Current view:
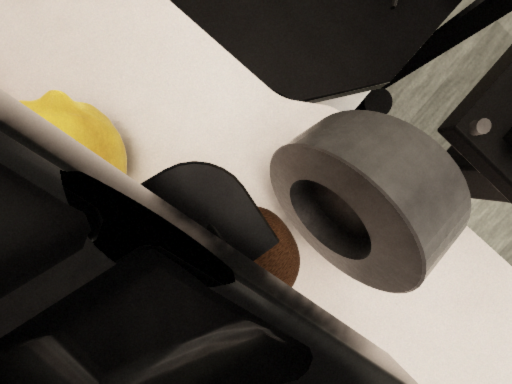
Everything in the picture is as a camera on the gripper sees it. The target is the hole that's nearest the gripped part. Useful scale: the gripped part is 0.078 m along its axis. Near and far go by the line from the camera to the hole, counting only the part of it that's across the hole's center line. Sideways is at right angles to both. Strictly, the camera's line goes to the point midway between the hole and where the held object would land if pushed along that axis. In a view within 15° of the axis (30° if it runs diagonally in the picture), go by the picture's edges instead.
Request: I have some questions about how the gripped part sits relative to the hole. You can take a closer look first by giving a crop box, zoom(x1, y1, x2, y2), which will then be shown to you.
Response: zoom(210, 130, 420, 340)
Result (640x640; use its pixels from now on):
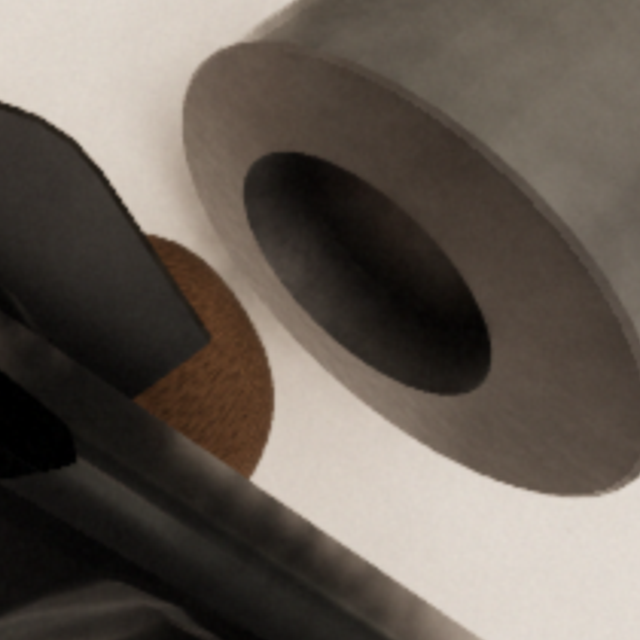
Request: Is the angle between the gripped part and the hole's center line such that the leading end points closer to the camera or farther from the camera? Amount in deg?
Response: Closer, 6°
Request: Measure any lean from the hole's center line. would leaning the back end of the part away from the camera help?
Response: no
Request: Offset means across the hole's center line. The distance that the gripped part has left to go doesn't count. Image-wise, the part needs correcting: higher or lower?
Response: Lower
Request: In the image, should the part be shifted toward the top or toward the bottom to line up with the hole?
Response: Toward the bottom
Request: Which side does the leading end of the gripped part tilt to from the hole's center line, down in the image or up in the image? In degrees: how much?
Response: Down, 7°
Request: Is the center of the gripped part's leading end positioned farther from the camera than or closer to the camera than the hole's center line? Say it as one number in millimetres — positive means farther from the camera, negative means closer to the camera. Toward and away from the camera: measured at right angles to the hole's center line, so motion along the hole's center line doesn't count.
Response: 2
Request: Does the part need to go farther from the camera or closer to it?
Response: Closer to the camera, by 2 mm.
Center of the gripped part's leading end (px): (236, 306)
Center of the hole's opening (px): (345, 275)
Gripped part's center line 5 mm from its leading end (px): (213, 321)
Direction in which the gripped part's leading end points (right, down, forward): [0.85, -0.51, 0.15]
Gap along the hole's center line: 19 mm
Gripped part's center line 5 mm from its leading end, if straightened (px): (215, 324)
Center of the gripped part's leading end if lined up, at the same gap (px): (270, 341)
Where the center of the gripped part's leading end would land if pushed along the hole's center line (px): (310, 244)
